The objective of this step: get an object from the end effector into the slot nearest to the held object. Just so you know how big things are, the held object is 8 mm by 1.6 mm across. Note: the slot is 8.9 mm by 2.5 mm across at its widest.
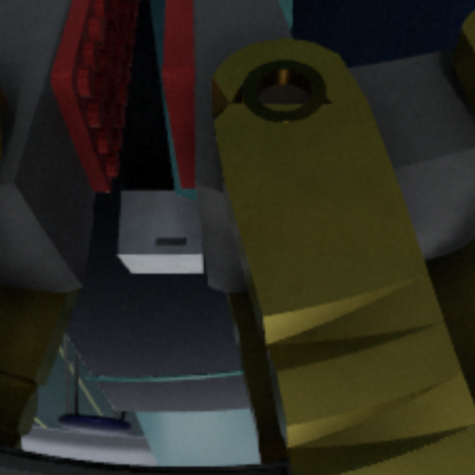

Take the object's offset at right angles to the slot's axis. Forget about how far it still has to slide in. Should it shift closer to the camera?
Yes
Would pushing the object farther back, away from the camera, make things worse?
Yes
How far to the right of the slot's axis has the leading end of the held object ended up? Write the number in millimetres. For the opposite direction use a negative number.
7.7
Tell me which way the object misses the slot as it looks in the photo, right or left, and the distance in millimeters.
Right, 7.7 millimeters
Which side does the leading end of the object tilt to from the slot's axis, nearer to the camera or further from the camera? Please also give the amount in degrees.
Unclear from this view: somewhere between 56° nearer and 23° further. I'd look again from closer, or from another side.
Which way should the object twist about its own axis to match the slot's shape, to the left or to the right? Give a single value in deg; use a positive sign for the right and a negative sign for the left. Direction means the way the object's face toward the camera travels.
19
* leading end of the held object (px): (190, 196)
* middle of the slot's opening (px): (171, 241)
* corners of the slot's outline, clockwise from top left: (155, 238), (186, 237), (186, 245), (155, 245)
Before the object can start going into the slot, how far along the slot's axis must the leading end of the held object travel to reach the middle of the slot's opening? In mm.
Can't tell exactly from nearly end-on: roughly 10 to 27 mm. A side view would settle it.
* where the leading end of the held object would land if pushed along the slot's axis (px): (192, 215)
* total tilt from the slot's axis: 21°
